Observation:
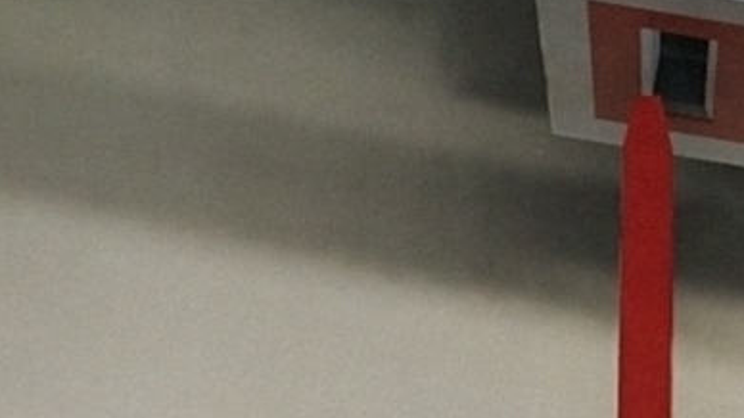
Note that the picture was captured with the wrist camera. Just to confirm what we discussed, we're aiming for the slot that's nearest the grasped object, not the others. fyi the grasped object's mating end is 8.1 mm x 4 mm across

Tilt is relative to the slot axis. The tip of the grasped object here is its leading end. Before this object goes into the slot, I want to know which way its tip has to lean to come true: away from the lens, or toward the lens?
Toward the lens
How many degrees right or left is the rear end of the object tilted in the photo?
9° right.
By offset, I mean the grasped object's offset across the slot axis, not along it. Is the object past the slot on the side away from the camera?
Yes
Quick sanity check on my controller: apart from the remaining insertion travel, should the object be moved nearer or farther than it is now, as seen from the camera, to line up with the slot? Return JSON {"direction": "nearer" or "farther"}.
{"direction": "nearer"}
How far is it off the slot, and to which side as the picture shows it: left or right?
1.7 mm to the left
